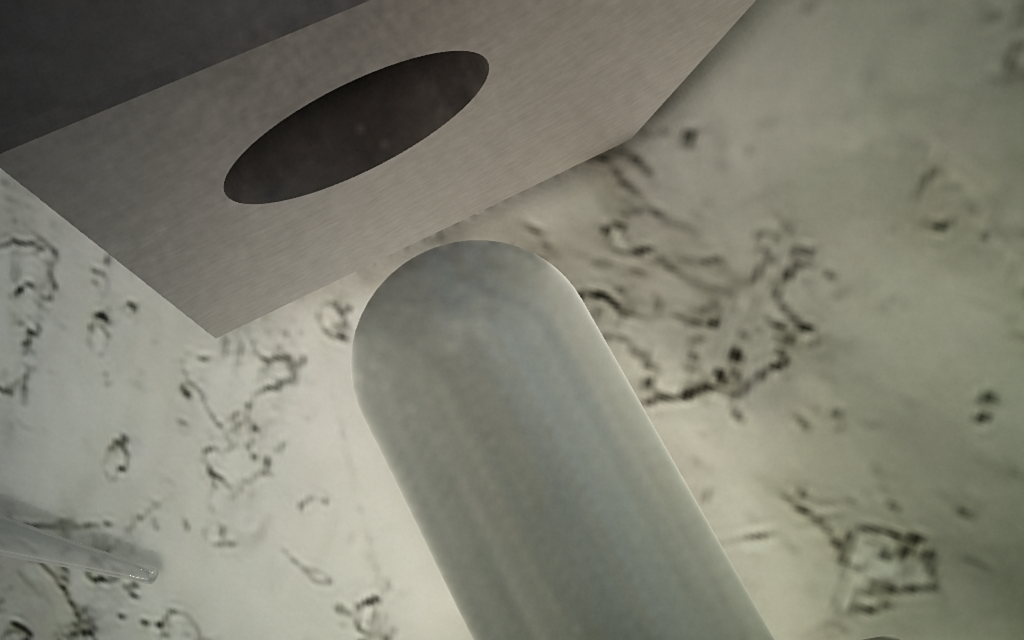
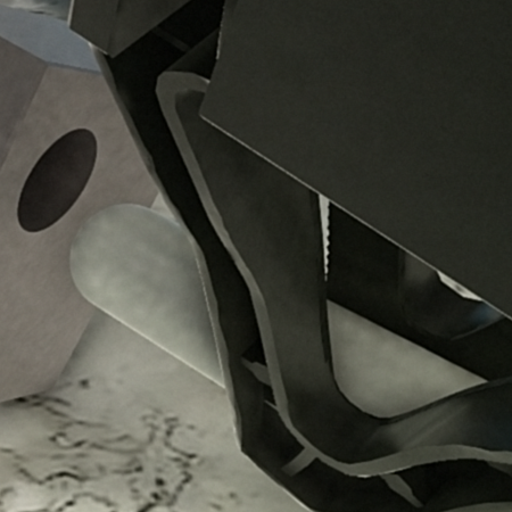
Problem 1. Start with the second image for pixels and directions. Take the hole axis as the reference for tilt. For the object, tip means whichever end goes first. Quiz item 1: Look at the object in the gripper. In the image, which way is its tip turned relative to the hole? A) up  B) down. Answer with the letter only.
B
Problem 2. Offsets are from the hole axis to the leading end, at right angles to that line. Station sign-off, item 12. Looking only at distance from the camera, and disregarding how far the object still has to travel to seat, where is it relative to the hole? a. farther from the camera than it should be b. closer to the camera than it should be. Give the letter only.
a
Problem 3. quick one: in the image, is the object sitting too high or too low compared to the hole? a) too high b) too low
b
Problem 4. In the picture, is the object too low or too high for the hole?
It's too low in the picture.
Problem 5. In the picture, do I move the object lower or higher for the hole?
Move it higher in the picture.
